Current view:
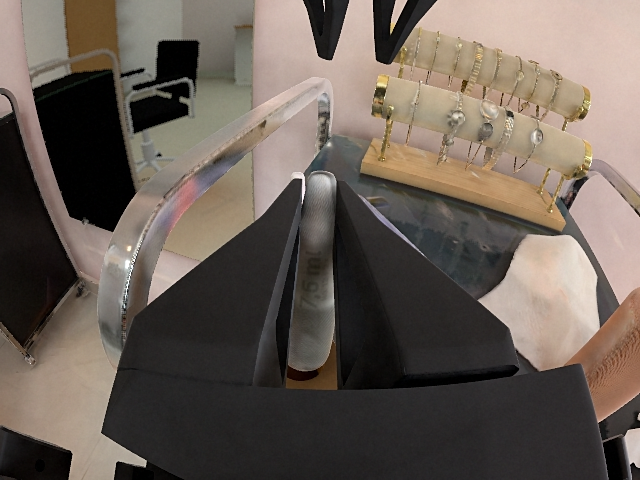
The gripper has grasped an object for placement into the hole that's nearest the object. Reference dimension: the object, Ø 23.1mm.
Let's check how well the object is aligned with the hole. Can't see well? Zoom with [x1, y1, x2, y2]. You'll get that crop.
[160, 190, 370, 400]
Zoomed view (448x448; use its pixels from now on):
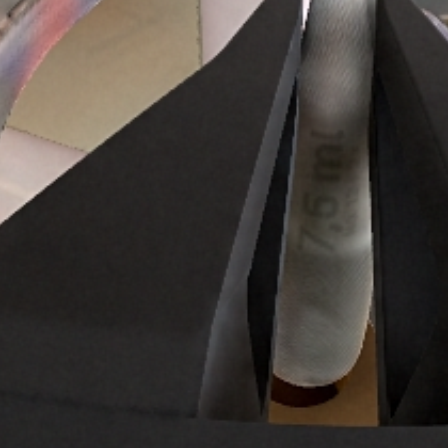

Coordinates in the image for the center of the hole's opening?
(299, 360)

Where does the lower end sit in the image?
(308, 352)

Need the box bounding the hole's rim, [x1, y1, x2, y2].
[245, 316, 352, 407]

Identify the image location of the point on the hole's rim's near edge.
(294, 407)

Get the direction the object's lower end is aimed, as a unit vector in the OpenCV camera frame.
[-0.09, 0.85, 0.53]

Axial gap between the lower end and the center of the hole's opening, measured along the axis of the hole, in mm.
5.0 mm

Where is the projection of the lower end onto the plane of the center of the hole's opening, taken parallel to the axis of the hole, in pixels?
(307, 363)

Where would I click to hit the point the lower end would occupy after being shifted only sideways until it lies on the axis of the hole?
(300, 349)

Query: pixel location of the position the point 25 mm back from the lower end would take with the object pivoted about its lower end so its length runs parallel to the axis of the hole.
(315, 288)

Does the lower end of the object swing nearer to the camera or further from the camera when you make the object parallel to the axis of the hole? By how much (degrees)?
7.8 degrees further

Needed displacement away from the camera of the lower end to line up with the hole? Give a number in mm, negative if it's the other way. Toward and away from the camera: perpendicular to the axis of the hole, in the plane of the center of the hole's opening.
+0.5
